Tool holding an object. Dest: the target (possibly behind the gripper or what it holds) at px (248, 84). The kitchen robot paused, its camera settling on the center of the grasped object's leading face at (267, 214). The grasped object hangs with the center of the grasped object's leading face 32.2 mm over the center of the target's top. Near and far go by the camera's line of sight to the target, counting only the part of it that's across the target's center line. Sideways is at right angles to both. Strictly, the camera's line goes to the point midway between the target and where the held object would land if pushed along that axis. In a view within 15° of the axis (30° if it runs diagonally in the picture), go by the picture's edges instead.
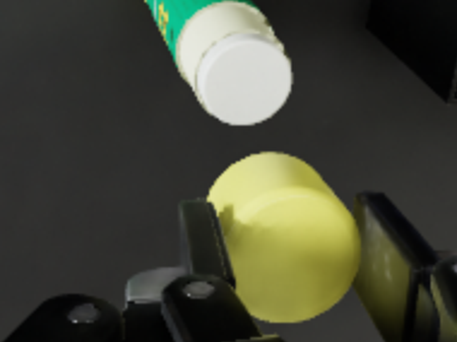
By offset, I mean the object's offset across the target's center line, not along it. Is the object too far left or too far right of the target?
left
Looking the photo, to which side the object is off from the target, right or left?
Left
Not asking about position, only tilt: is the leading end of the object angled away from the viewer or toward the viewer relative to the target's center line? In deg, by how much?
away, 16 degrees
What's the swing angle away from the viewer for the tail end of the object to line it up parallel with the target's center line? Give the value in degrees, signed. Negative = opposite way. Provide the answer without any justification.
16
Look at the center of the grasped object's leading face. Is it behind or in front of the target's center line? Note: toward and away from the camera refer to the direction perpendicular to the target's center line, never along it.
behind
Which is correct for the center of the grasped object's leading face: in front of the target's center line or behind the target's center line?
behind
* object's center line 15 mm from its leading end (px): (279, 236)
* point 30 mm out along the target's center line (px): (281, 137)
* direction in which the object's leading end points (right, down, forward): [-0.03, -0.23, 0.97]
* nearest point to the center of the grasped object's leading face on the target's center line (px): (284, 141)
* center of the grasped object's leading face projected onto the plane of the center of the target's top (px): (235, 150)
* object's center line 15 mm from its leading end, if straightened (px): (285, 251)
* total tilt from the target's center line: 16 degrees
